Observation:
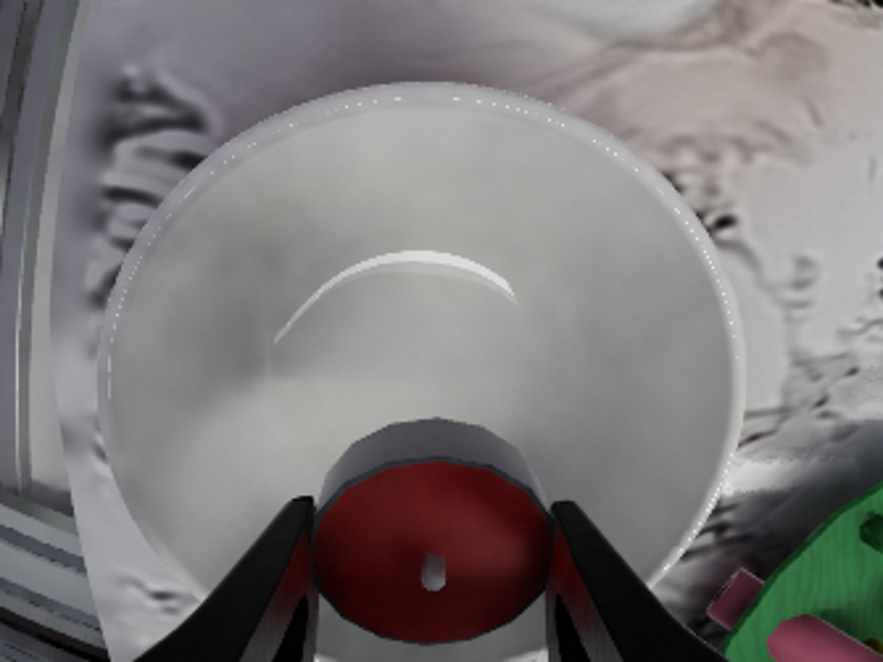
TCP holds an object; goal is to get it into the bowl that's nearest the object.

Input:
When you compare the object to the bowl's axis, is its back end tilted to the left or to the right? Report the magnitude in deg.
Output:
1° left
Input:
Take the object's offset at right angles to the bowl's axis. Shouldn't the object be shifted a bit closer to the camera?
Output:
Yes
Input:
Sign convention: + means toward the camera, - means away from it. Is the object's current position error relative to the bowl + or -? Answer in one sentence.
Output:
The error is -.
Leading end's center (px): (430, 515)
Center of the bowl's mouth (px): (427, 443)
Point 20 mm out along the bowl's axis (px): (433, 503)
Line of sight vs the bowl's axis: 26°
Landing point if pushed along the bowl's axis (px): (430, 511)
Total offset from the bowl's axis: 13.7 mm
